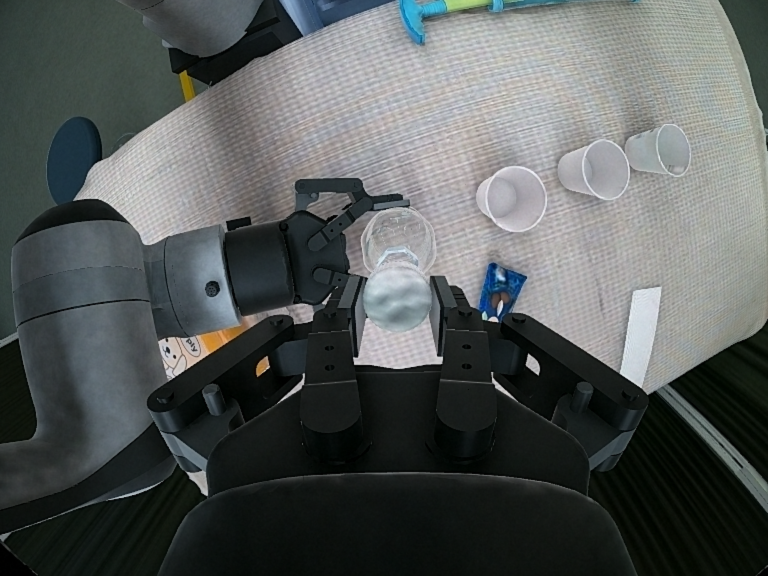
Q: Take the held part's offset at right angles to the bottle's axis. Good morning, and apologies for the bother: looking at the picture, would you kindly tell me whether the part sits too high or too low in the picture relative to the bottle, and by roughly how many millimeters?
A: Too low, by 3 mm

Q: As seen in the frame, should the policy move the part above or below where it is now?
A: Above

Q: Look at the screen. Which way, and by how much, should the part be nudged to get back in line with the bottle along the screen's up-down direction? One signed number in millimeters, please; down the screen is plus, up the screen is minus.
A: -3 mm
